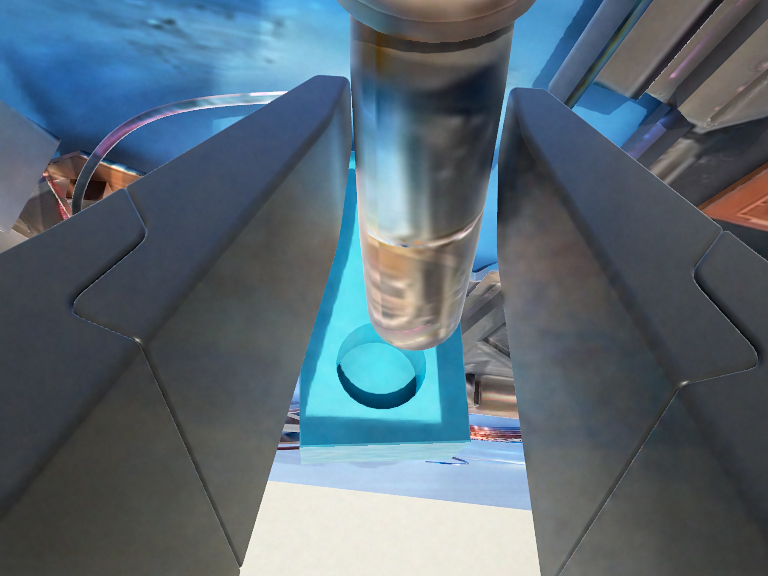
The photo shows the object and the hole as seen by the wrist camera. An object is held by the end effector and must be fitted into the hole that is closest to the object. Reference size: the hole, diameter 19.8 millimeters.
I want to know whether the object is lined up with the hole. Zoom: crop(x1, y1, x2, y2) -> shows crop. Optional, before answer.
crop(210, 110, 560, 460)
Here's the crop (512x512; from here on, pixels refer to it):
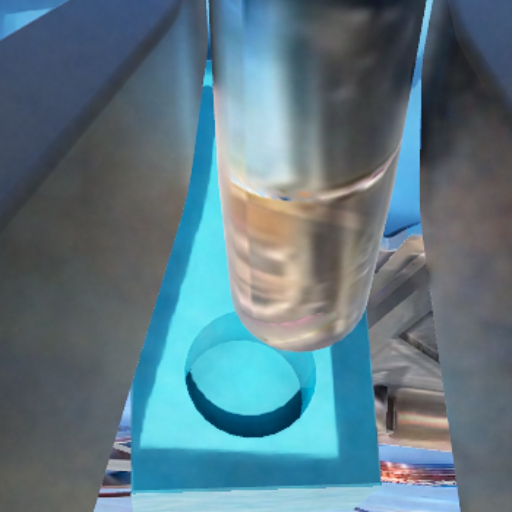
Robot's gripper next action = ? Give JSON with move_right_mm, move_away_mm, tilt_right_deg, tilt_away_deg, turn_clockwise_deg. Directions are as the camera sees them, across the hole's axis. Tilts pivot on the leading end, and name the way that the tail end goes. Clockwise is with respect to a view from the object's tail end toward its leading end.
{"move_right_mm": -2.5, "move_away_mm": -3.4, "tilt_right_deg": 7, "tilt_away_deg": -1, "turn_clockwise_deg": 0}
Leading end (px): (299, 291)
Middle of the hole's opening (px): (250, 372)
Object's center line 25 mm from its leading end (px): (304, 197)
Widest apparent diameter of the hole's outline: 132 px
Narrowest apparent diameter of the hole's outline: 127 px
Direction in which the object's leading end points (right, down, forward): [0.01, 0.42, 0.91]
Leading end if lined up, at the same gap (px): (271, 309)
